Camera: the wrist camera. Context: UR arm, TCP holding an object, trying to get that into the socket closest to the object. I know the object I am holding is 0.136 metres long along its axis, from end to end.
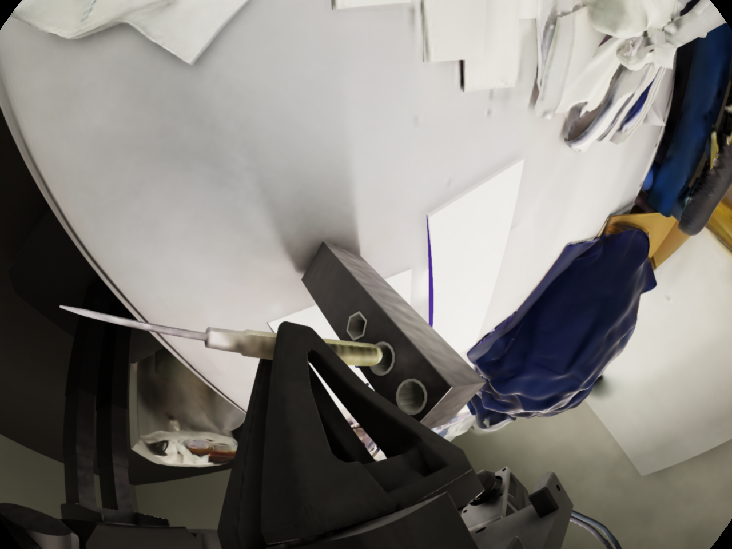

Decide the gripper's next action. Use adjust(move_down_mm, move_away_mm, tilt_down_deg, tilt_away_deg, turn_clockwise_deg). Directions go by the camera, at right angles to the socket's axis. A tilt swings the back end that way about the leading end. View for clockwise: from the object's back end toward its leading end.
adjust(1.6, 2.2, 0, 3, 0)

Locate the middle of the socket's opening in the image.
[381, 358]

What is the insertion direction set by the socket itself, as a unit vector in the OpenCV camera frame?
[0.70, 0.24, 0.67]

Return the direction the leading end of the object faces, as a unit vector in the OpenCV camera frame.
[0.66, 0.24, 0.71]

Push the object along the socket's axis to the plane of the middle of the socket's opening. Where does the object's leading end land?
[384, 355]
